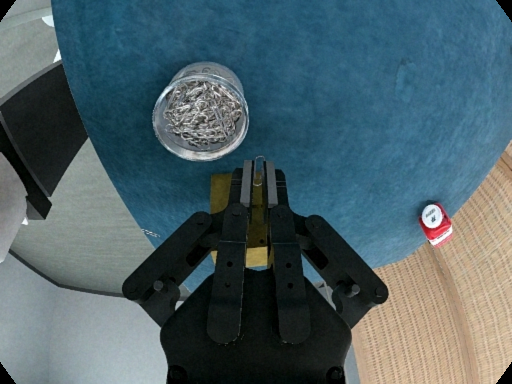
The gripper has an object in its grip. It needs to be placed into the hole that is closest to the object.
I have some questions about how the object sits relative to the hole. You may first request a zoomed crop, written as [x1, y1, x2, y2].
[200, 140, 300, 240]
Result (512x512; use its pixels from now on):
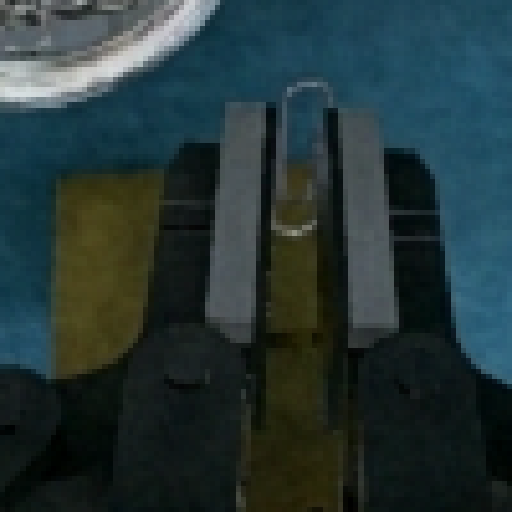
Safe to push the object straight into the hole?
Yes. It's lined up and straight, so slide it straight in.
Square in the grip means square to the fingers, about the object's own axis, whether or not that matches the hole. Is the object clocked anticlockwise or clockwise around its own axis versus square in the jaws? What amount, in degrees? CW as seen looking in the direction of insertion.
Unclear from this view: somewhere between 6° clockwise and 27° anticlockwise. I'd look again from closer, or from another side.
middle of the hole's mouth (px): (287, 339)
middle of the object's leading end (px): (294, 233)
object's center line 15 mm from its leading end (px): (299, 159)
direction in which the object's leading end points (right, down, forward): [-0.04, 0.65, 0.76]
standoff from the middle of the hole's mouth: 24.7 mm
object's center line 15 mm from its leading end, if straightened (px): (299, 157)
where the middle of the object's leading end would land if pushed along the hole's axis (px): (286, 338)
